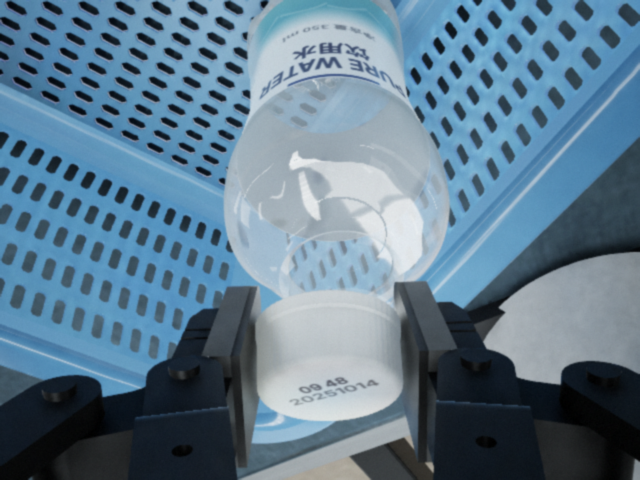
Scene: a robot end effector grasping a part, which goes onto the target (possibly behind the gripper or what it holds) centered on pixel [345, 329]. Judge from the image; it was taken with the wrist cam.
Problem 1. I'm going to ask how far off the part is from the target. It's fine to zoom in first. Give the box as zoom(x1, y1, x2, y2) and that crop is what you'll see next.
zoom(170, 170, 460, 460)
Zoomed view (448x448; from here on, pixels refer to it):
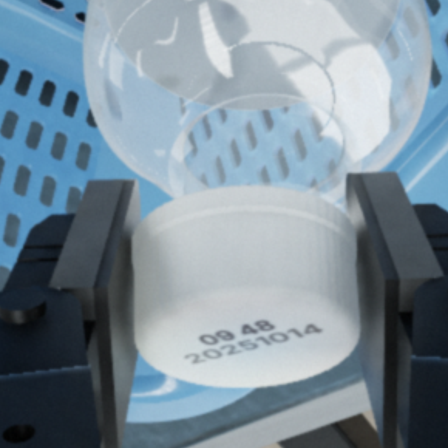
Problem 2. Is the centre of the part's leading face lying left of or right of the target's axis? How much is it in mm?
left, 3.7 mm
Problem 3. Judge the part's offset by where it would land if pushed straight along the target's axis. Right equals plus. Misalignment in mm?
-3.7 mm
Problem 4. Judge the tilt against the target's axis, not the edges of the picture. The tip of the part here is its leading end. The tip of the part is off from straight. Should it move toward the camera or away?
away
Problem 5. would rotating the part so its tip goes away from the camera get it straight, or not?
yes
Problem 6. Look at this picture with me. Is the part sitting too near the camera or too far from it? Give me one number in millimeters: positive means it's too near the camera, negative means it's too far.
+6.5 mm
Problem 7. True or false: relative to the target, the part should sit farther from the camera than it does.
True
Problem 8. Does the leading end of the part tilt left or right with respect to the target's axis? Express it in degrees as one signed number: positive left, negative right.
-1
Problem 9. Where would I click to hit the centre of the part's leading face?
(243, 244)
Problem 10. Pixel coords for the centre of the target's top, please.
(270, 245)
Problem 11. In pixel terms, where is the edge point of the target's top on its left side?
(183, 250)
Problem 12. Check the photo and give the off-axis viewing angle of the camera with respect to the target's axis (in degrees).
46°
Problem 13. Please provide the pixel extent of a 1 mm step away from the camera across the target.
4.9
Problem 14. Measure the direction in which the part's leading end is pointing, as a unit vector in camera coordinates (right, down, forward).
[-0.03, -0.81, 0.59]
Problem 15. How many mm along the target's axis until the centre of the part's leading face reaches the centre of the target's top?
5.7 mm
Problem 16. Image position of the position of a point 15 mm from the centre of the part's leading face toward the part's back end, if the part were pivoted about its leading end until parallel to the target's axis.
(247, 331)
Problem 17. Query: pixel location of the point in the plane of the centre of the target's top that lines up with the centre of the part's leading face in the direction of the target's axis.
(242, 214)
